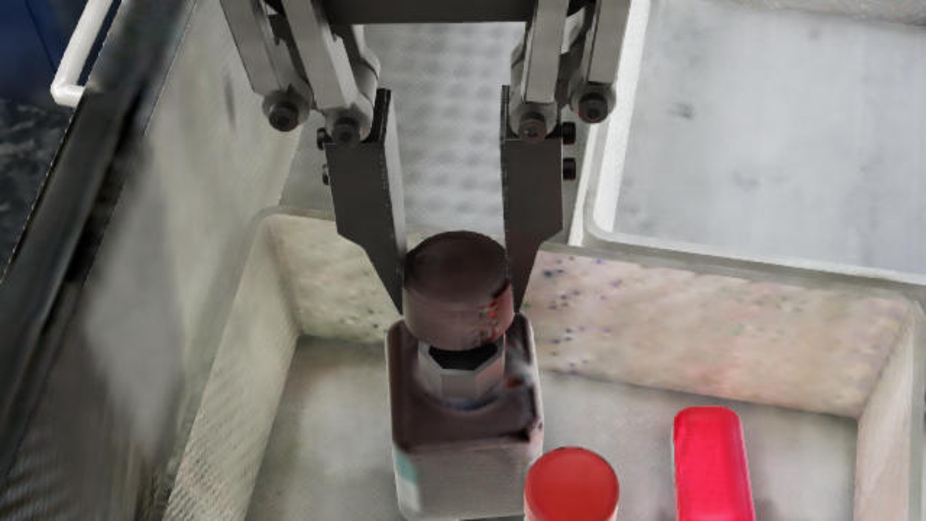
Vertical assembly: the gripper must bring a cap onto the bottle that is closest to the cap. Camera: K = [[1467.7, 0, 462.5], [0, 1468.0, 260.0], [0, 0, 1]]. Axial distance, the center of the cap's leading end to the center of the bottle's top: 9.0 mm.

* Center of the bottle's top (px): (461, 337)
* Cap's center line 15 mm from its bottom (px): (455, 266)
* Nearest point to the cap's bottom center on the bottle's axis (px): (460, 319)
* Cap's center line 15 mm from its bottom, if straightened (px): (456, 278)
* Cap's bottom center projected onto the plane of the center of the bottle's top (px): (460, 330)
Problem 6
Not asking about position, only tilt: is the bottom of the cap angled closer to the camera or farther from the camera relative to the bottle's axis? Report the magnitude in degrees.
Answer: Closer, 14 deg
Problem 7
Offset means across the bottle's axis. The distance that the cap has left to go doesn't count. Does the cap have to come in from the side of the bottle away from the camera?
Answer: Yes
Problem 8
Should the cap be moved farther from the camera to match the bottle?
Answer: No
